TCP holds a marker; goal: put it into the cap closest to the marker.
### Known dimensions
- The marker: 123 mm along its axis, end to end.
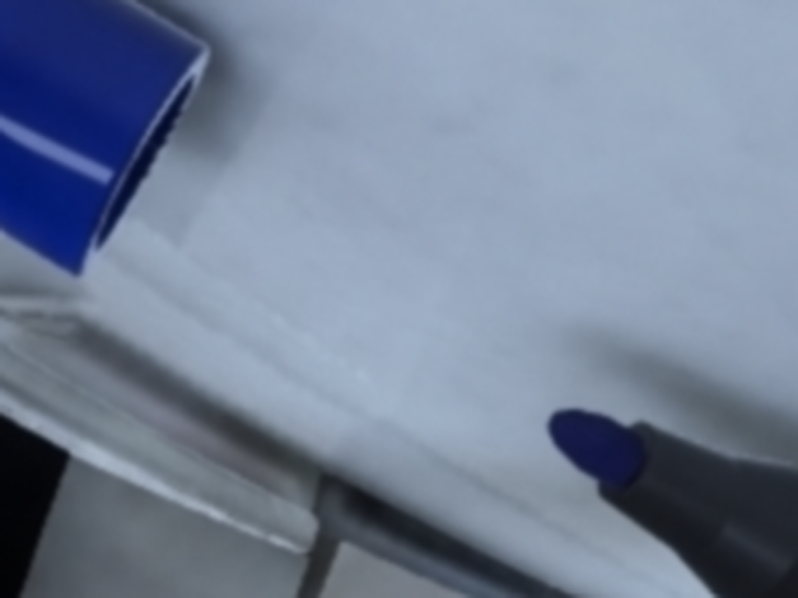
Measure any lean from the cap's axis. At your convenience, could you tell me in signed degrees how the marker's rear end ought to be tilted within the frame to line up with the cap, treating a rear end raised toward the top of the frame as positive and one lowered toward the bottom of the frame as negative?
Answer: +2°
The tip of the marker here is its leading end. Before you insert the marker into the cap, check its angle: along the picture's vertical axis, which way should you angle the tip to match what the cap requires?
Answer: Down
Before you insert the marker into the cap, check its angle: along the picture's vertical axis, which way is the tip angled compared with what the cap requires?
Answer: Up
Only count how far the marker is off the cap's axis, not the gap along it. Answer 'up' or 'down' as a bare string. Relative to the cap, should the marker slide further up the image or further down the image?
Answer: up
